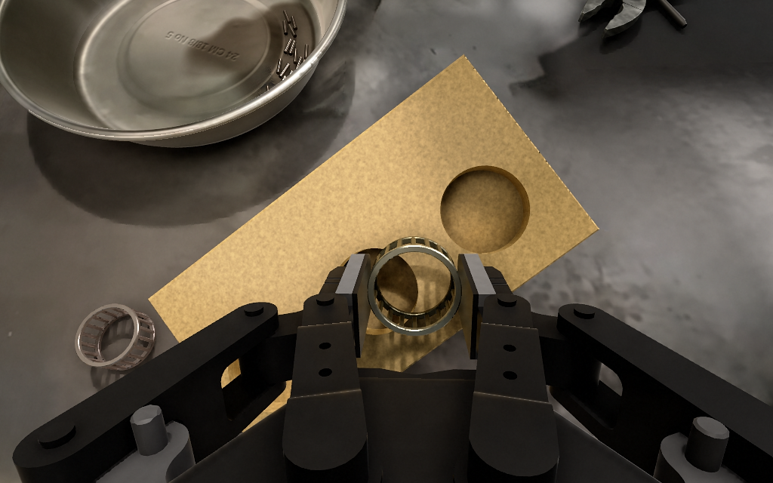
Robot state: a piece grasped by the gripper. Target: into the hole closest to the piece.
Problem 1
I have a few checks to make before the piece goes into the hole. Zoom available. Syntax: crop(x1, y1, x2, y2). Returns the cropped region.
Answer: crop(270, 120, 590, 440)
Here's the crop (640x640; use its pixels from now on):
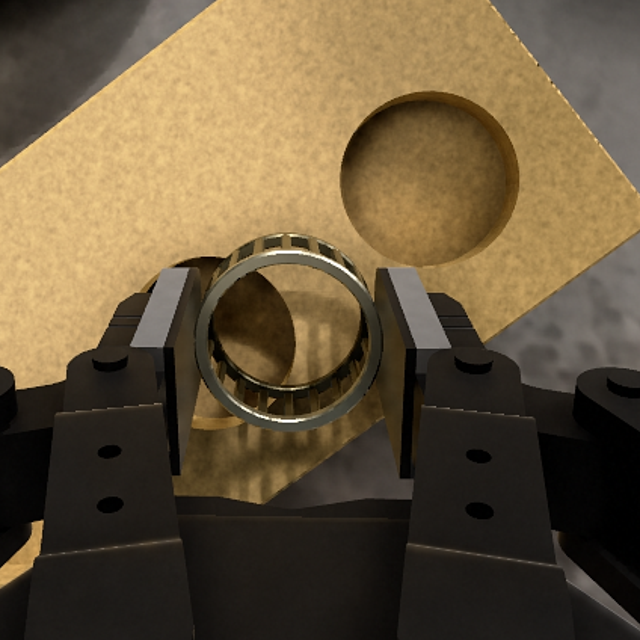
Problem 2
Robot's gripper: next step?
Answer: Tilt the piece's rear end 11° up in the image, pivoting on its leading end. Shift the piece 16 mm left and 6 mm down in the image. Then push it straight in.
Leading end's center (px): [286, 315]
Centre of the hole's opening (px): [208, 343]
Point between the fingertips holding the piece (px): [288, 328]
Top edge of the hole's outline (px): [208, 256]
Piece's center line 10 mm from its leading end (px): [287, 330]
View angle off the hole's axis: 9°
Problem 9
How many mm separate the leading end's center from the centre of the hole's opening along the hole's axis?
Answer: Can't tell exactly when looking along the axis: about 0 to 13 mm. A side view would help.
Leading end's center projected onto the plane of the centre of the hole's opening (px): [287, 313]
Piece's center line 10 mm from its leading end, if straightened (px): [286, 320]
